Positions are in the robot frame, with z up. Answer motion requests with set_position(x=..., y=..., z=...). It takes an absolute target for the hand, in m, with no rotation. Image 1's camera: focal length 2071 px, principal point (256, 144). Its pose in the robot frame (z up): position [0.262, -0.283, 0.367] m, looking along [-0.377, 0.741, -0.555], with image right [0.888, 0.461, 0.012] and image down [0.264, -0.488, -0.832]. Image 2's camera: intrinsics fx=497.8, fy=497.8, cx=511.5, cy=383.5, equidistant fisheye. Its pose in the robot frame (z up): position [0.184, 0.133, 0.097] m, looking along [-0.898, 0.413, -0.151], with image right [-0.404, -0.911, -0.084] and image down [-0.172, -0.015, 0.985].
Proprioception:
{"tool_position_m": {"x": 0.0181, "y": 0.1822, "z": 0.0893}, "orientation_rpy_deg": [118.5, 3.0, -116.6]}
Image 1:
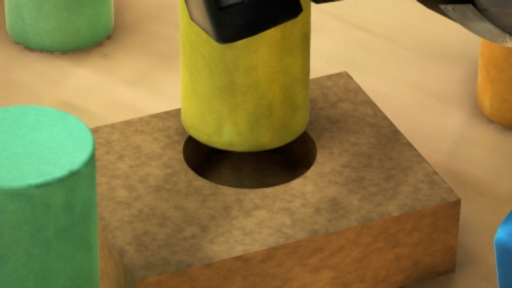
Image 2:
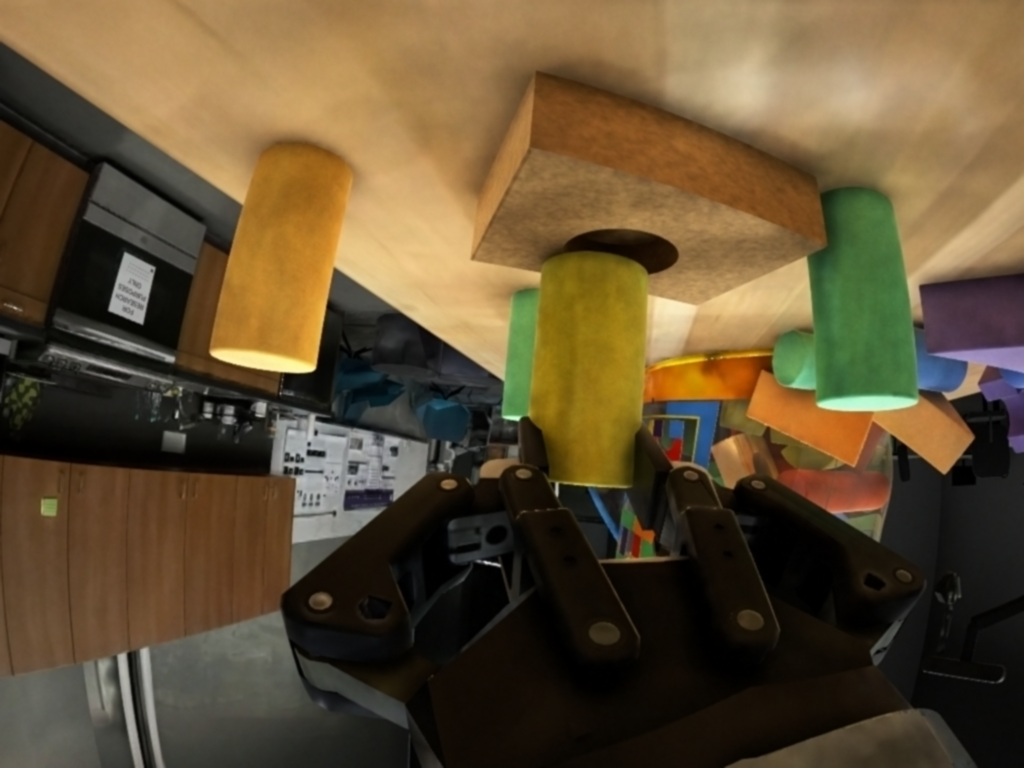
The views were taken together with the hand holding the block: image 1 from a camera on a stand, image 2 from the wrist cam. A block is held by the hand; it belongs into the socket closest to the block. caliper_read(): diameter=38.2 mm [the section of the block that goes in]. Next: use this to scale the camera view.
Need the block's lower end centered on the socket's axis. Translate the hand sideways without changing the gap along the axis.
set_position(x=0.0254, y=0.1713, z=0.0893)
